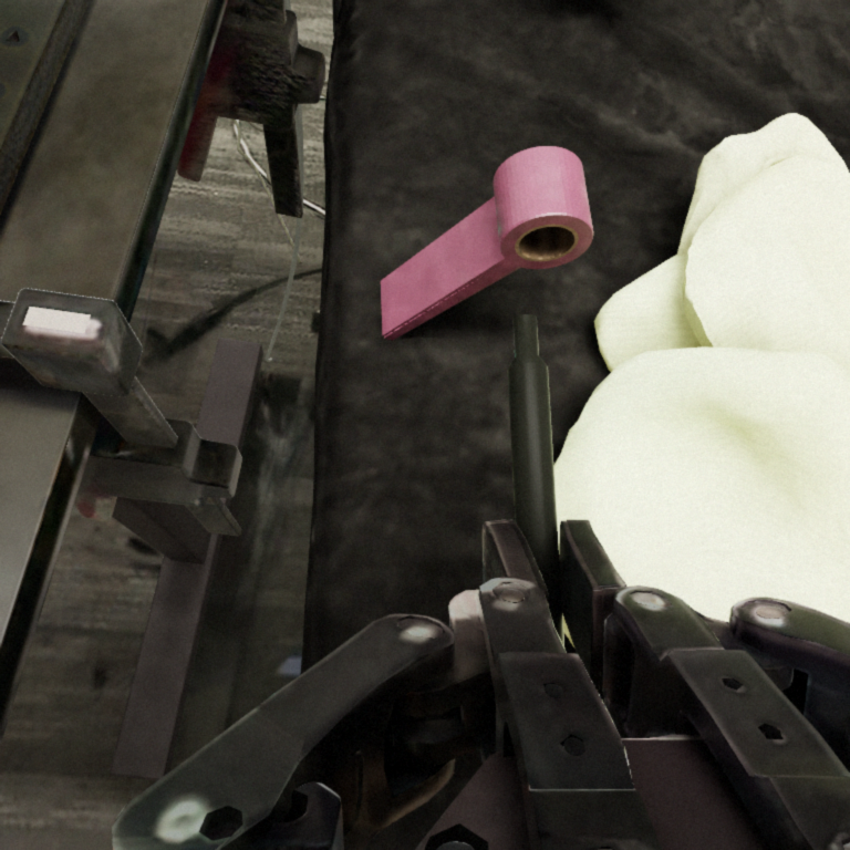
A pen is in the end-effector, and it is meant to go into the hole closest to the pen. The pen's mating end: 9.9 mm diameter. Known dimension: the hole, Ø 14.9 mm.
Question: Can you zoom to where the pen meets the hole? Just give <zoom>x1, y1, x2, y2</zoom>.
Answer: <zoom>310, 90, 650, 430</zoom>
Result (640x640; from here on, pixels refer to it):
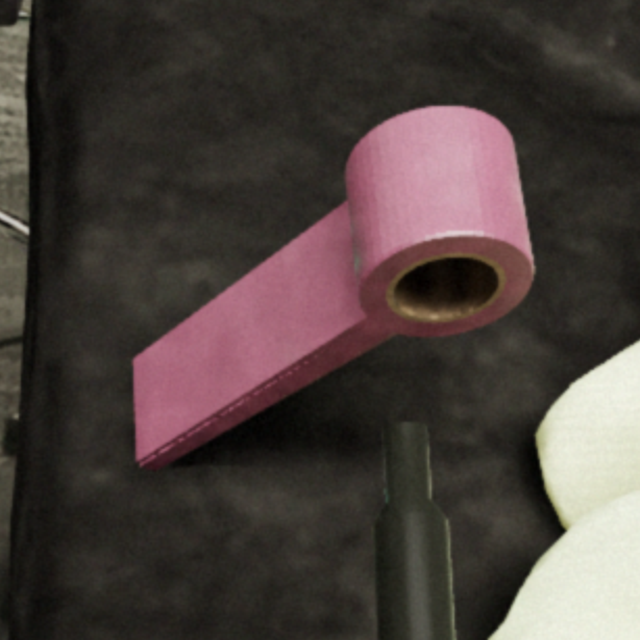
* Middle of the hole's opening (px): [445, 289]
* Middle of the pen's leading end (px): [404, 428]
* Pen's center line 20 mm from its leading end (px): [412, 575]
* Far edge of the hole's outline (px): [448, 318]
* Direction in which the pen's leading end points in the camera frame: [-0.03, -0.99, 0.16]
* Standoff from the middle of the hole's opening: 24.0 mm
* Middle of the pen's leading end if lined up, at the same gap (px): [465, 437]
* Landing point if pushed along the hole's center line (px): [386, 278]
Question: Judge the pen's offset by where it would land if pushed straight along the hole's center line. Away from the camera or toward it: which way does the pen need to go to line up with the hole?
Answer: away
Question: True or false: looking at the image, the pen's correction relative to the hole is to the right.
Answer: True
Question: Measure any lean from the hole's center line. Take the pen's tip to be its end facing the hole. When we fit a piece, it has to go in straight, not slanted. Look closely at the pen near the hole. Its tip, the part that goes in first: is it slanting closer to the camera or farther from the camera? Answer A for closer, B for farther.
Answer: A
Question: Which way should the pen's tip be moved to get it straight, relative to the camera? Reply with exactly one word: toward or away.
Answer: away
